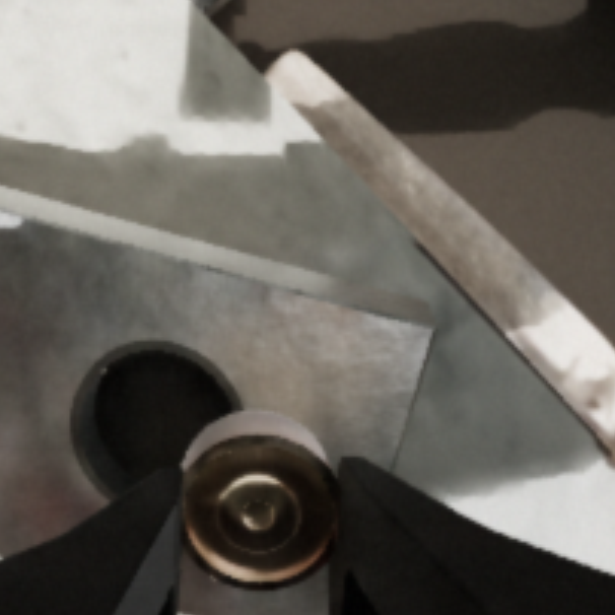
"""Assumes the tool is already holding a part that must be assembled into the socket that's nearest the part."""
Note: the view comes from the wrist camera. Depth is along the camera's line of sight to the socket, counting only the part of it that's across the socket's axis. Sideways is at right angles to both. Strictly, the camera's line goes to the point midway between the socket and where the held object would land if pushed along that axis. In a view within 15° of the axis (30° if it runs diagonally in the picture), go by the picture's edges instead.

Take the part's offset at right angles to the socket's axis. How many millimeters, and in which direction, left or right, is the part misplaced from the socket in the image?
14.7 mm, right
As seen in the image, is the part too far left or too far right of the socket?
Too far right
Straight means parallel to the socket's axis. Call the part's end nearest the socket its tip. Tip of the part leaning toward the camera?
No
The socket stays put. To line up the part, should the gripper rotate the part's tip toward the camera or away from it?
Rotate the tip 3° toward the camera.
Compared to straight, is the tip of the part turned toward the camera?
No
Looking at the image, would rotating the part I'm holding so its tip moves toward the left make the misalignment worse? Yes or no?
Yes
